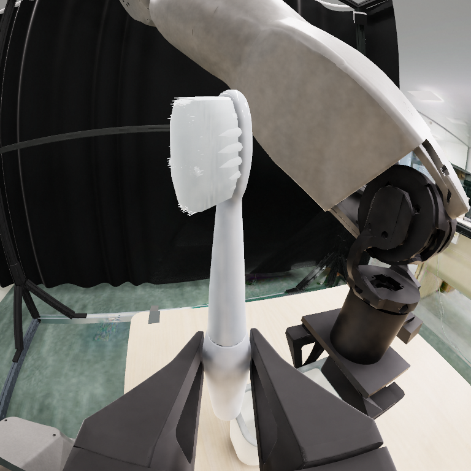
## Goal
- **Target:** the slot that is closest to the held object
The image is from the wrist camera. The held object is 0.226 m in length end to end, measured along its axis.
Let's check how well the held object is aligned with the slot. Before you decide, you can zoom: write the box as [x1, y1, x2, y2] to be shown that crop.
[150, 290, 330, 470]
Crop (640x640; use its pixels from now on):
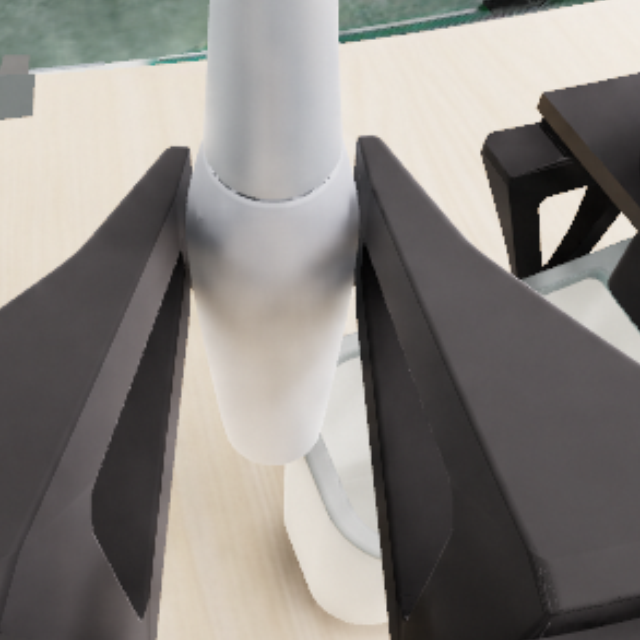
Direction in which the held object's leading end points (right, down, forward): [-0.03, 0.82, 0.57]
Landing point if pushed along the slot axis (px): [271, 439]
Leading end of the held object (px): [272, 423]
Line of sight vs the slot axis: 24.2°
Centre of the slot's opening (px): [383, 445]

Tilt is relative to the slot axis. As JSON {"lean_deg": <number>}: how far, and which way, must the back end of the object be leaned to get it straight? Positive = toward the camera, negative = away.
{"lean_deg": -12.2}
